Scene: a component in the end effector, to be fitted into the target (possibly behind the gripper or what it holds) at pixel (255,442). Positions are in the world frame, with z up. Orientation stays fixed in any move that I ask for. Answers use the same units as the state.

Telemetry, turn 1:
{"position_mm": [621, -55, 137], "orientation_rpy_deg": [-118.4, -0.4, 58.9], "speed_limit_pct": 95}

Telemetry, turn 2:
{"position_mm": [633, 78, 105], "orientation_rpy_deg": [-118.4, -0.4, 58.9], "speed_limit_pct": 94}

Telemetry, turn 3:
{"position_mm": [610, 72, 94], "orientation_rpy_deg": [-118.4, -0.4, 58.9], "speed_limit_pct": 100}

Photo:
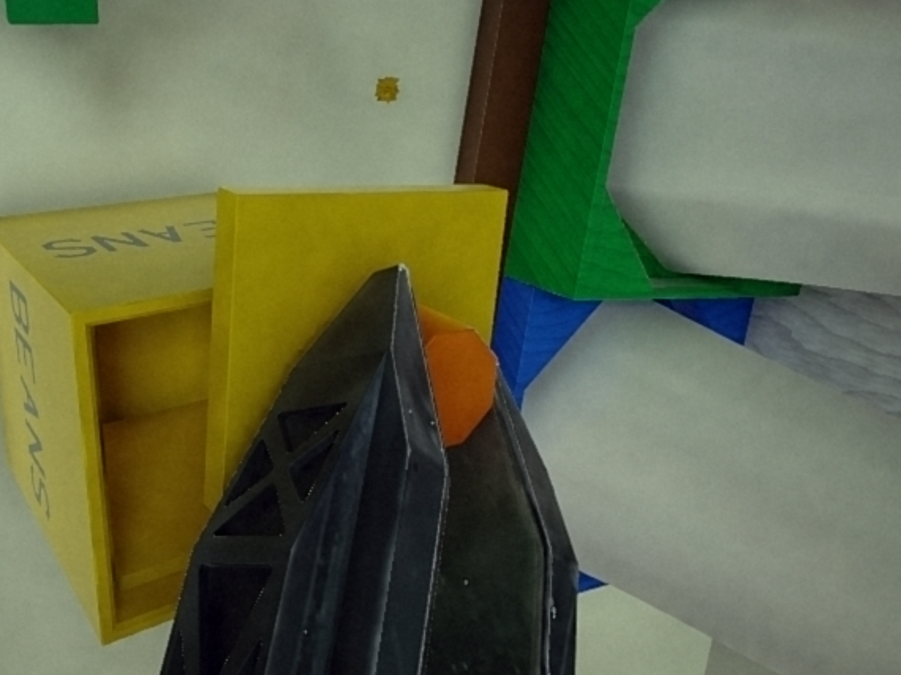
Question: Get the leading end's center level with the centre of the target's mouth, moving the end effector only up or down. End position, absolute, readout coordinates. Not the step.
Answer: [610, 72, 89]
